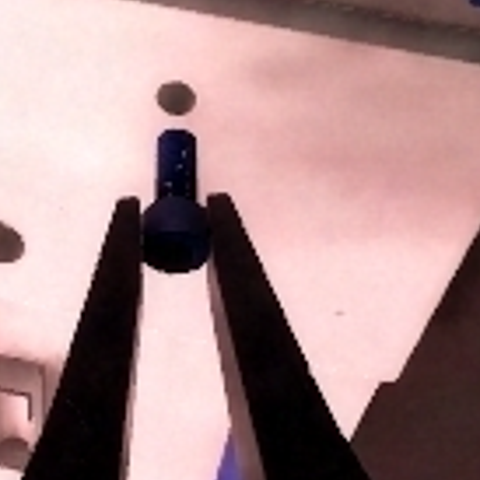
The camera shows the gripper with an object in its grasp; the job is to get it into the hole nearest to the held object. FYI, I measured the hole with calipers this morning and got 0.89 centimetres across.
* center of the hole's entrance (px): x=176, y=99
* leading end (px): x=176, y=141
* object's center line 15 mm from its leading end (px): x=176, y=196
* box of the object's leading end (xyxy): [156, 126, 196, 155]
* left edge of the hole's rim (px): x=156, y=93
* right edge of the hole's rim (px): x=195, y=104
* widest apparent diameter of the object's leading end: 41 px
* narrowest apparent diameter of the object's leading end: 29 px
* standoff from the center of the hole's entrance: 18.1 mm
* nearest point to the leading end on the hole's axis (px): x=162, y=147
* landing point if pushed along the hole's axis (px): x=188, y=92

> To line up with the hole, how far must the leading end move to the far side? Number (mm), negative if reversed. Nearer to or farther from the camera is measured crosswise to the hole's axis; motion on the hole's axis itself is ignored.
2.6

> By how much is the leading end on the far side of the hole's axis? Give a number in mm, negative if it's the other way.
-2.6

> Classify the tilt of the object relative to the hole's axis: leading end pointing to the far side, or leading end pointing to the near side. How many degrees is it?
near side, 5°

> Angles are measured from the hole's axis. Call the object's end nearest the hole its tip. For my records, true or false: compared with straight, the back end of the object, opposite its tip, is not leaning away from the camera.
False

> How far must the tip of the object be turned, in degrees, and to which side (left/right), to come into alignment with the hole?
10 degrees, right
